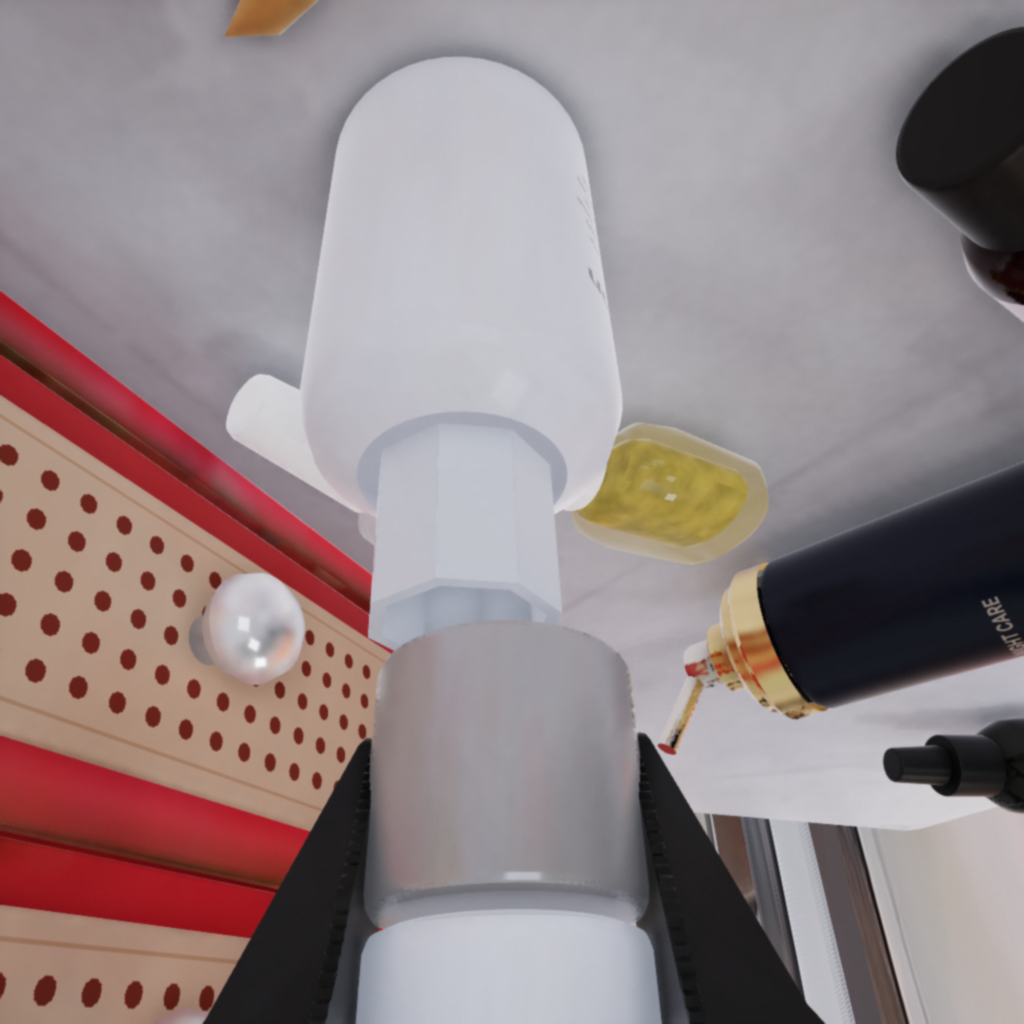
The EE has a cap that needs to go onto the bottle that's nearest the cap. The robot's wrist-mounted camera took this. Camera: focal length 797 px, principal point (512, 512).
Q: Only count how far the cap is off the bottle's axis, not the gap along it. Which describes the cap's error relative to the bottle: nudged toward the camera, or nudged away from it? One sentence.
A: It's nudged away from the camera.

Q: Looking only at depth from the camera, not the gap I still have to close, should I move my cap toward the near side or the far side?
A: Toward the near side.

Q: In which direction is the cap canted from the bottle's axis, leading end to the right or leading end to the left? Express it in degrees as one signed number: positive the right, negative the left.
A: 1.2

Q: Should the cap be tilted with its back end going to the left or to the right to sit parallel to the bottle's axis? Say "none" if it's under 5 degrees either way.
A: none

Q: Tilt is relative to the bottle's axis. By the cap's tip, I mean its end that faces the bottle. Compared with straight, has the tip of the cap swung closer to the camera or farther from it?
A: farther

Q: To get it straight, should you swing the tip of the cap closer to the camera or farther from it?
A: closer

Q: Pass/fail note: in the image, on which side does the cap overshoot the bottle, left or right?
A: Right
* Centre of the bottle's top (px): (463, 625)
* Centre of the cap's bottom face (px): (504, 676)
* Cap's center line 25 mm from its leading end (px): (507, 960)
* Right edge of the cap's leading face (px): (628, 675)
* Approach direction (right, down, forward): [-0.04, -0.83, 0.56]
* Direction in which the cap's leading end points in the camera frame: [-0.02, -0.80, 0.60]
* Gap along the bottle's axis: 5 mm
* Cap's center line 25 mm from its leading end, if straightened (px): (513, 961)
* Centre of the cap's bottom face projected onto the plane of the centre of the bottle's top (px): (502, 631)
